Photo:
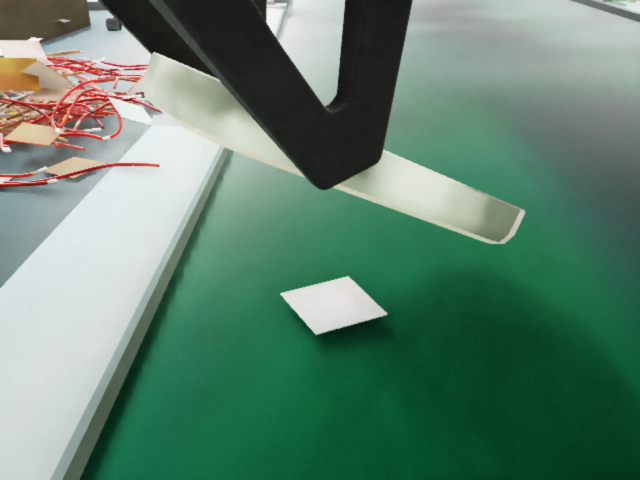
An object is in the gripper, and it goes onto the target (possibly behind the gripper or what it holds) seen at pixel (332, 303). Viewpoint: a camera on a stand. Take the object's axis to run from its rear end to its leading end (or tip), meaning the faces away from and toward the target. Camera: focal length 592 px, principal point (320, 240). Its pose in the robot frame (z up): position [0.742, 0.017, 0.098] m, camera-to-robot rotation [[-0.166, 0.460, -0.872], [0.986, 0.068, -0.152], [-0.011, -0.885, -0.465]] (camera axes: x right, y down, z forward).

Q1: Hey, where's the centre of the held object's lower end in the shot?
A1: (334, 177)

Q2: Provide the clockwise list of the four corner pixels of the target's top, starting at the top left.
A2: (280, 293), (348, 275), (388, 313), (314, 335)

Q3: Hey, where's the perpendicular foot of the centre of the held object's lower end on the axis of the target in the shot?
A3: (332, 175)

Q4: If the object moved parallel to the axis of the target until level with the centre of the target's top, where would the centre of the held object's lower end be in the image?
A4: (334, 305)

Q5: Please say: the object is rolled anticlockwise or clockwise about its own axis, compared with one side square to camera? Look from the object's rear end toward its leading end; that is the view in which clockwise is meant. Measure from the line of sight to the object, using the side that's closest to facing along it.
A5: Anticlockwise

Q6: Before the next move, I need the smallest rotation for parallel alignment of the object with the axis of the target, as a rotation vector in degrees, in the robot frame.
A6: [21, 19, 0]

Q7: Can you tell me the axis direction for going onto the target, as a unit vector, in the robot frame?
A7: [0.00, 0.00, -1.00]

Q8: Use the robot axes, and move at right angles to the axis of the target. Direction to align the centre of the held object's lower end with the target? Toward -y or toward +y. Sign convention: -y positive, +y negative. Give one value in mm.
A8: 0.7

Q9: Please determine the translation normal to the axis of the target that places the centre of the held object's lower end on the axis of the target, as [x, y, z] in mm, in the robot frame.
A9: [-1.4, -0.7, 0.0]

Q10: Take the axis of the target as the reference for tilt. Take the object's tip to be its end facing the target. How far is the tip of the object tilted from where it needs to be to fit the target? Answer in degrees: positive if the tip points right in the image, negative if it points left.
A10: -23.0°

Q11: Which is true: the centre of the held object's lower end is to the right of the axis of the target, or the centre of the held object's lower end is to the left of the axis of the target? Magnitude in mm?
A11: 0.5 mm right

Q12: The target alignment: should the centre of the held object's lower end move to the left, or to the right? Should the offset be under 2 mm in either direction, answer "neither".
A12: neither

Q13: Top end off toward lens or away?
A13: away

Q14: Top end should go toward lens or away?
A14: toward

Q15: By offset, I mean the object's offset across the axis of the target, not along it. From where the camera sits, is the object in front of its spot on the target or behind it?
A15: in front

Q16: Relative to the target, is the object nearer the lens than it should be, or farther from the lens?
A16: Nearer
